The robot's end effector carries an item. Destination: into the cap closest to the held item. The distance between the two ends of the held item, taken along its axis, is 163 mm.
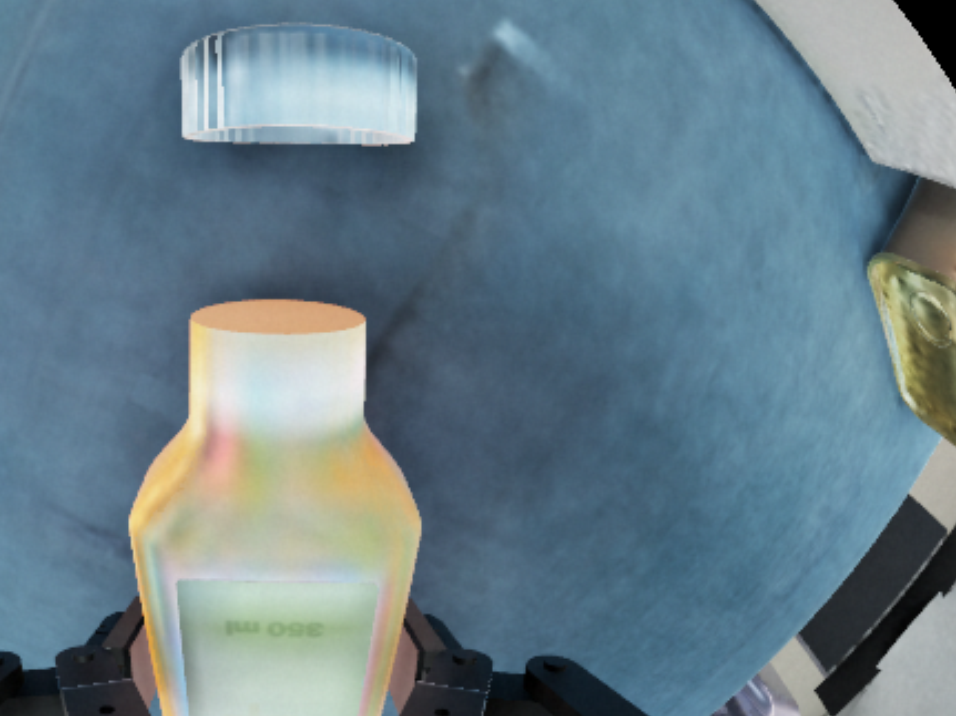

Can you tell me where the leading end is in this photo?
(278, 314)
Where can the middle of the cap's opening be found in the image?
(299, 135)
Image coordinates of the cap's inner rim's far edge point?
(297, 143)
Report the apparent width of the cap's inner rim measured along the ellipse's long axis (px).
211
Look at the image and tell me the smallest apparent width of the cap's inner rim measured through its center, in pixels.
17
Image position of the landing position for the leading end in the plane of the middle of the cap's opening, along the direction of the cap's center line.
(278, 135)
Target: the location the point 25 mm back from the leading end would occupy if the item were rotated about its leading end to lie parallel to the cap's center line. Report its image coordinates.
(277, 432)
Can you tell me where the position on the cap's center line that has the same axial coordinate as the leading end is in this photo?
(297, 314)
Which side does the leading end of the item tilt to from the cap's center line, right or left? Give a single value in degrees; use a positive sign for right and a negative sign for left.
0
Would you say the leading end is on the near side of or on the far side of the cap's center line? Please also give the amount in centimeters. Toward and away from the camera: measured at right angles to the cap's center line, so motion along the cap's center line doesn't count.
Unclear from this view: somewhere between 0.70 cm to the near side and 1.30 cm to the far side. A closer look or another angle would help.
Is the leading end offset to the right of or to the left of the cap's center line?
Left
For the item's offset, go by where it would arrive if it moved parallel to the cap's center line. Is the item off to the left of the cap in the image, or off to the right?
It's off to the left.
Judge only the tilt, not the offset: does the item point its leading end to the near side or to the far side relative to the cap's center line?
Far side
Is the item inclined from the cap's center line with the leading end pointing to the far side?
Yes
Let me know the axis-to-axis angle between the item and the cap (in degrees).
2
